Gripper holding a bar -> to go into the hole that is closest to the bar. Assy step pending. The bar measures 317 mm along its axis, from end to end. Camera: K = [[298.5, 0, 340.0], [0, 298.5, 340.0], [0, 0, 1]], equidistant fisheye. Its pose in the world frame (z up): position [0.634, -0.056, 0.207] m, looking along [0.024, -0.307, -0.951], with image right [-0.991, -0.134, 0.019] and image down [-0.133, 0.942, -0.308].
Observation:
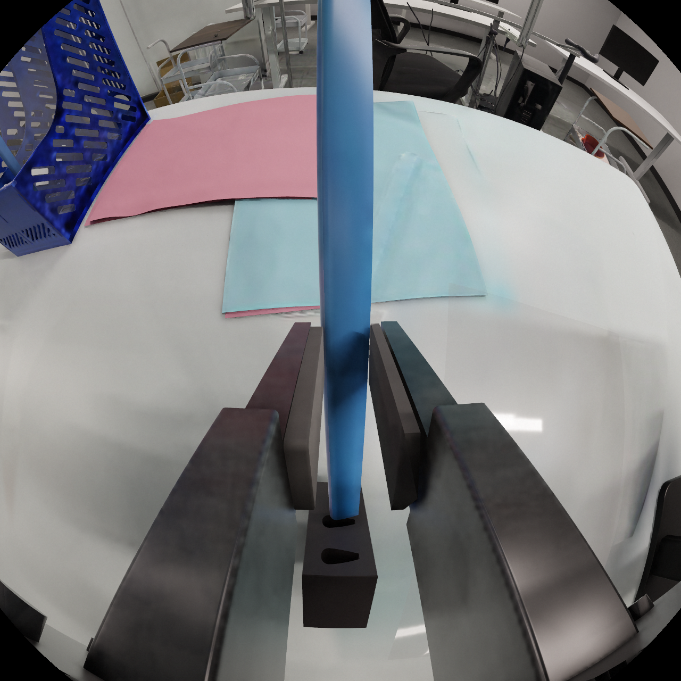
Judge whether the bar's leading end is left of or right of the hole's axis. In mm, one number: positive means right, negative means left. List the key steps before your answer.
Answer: Leading end at (344, 512), hole at (338, 521)
Gap along the axis ≈ 4.2 mm
Pushed straight in, it lands at (343, 519)
Its miss has a component of 4.7 px right
Scale that way ≈ 2.17 px/mm
Offset = 4.7 / 2.17 = 2.2 mm
Final answer: +2.2

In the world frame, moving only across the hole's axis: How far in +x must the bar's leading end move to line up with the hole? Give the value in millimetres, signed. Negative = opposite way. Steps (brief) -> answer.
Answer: Move right ≈ -2.2 mm, along [-1.00, -0.06, 0.04]
Move away from the camera ≈ -1.7 mm, along [-0.01, -0.38, -0.92]
x: -2.2 × -1.0 + -1.7 × -0.01 = 2.2 mm
Final answer: +2.2

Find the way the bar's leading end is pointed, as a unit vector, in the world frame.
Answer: [-0.11, 0.71, -0.70]

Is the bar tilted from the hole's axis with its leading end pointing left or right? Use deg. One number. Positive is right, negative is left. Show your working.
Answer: Leading end at (344, 512)
50 mm back along its center line: (344, 439)
If it were straight, that would be at (351, 412)
The difference has a component of 5.2 px left
At about 2.7 px/mm, that's 5.2 / 2.7 = 1.9 mm
Its back end leans asin(1.9 / 50) = 2° that way, so its leading end points right
Final answer: +2

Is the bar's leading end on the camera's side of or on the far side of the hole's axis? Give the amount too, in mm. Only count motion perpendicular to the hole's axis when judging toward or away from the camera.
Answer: Far side, 1.7 mm

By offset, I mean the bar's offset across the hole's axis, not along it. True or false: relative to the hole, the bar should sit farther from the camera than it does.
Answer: False

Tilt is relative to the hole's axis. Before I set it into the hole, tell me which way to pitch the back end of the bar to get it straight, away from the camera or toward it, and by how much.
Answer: Away from the camera by 22°

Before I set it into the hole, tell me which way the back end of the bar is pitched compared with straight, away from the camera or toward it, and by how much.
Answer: Toward the camera by 22°

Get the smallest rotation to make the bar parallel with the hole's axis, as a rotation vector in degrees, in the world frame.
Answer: [22, 1, -3]

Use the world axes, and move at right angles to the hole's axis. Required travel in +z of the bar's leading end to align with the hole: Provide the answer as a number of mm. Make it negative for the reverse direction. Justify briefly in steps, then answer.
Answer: Move right ≈ -2.2 mm, along [-1.00, -0.06, 0.04]
Move away from the camera ≈ -1.7 mm, along [-0.01, -0.38, -0.92]
z: -2.2 × 0.04 + -1.7 × -0.92 = 1.5 mm
Final answer: +1.5
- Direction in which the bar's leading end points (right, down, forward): [0.00, 0.89, 0.45]
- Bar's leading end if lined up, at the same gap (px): (339, 514)
